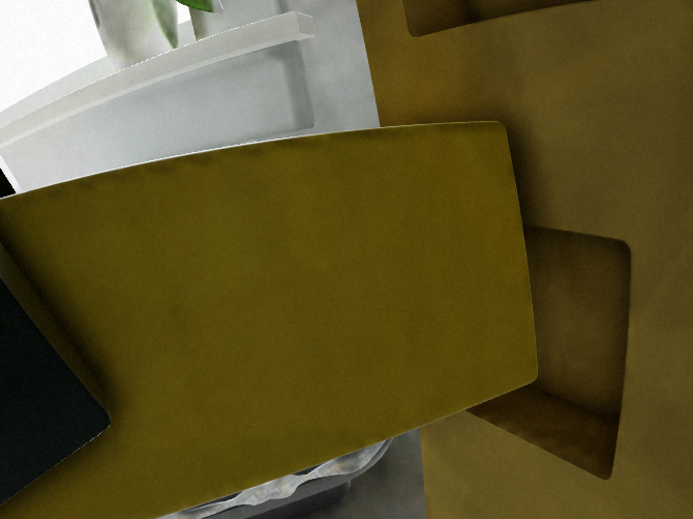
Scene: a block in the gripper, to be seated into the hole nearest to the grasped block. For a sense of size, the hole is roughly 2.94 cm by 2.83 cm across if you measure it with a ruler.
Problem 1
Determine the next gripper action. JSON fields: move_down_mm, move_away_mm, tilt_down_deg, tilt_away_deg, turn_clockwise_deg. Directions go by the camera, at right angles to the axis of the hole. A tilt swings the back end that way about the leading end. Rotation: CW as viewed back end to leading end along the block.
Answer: {"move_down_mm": 13.5, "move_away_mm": -2.1, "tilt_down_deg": 6, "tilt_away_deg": -4, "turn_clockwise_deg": 9}
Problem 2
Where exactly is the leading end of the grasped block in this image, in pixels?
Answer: x=453, y=253
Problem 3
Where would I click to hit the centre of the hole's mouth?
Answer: x=526, y=341
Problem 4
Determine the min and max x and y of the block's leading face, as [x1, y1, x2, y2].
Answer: [379, 118, 542, 381]
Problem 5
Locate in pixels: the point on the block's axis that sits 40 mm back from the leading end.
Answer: x=119, y=335
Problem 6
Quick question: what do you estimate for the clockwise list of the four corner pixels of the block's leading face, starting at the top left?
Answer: x=379, y=158, x=508, y=118, x=542, y=381, x=412, y=346
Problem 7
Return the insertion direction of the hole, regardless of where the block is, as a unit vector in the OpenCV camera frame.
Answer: [0.86, -0.36, 0.37]
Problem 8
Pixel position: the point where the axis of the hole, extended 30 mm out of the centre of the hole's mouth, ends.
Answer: x=323, y=447
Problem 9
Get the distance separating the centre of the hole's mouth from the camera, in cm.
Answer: 6.8 cm
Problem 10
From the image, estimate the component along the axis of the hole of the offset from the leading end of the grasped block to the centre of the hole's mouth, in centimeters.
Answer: 0.35 cm
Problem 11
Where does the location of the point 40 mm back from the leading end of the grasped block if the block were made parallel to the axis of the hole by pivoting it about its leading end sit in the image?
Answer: x=133, y=371
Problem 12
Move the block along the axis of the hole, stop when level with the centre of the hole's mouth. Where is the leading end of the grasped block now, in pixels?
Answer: x=472, y=246
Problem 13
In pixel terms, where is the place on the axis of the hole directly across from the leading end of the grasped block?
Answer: x=508, y=351
